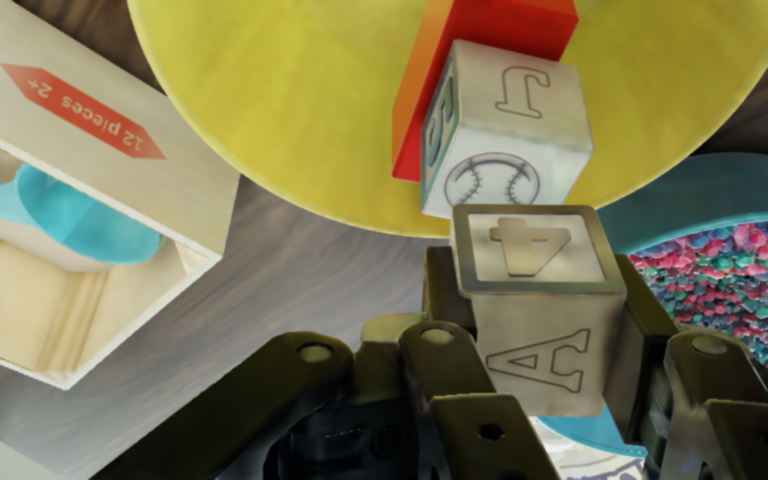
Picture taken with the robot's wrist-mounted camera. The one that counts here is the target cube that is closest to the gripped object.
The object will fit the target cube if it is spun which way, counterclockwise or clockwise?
clockwise
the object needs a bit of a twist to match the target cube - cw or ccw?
cw
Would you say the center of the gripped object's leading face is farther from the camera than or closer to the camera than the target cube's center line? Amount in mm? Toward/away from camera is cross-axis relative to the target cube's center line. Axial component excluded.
7.8 mm farther
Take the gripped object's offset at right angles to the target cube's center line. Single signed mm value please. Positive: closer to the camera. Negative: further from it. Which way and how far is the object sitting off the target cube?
-7.8
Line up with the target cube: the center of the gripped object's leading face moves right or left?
Left
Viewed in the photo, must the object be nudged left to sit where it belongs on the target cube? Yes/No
Yes
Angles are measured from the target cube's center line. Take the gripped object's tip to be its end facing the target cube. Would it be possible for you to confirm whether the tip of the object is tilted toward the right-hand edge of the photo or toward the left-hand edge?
It is tilted toward the left-hand edge.
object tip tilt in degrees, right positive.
-4
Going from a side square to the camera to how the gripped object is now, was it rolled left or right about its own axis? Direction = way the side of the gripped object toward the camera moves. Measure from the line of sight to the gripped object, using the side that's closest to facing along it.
Right
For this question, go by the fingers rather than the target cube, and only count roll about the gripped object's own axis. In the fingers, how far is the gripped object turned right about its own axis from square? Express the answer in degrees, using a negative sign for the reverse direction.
-3
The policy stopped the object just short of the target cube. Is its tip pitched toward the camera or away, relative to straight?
Its tip is pitched away from the camera.
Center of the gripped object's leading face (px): (516, 264)
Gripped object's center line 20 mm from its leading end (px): (529, 322)
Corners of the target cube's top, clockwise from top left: (458, 120), (596, 150), (543, 240), (419, 216)
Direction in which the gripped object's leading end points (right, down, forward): [0.01, -0.53, 0.85]
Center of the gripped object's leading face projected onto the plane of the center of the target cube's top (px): (510, 208)
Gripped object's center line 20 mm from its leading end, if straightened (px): (524, 341)
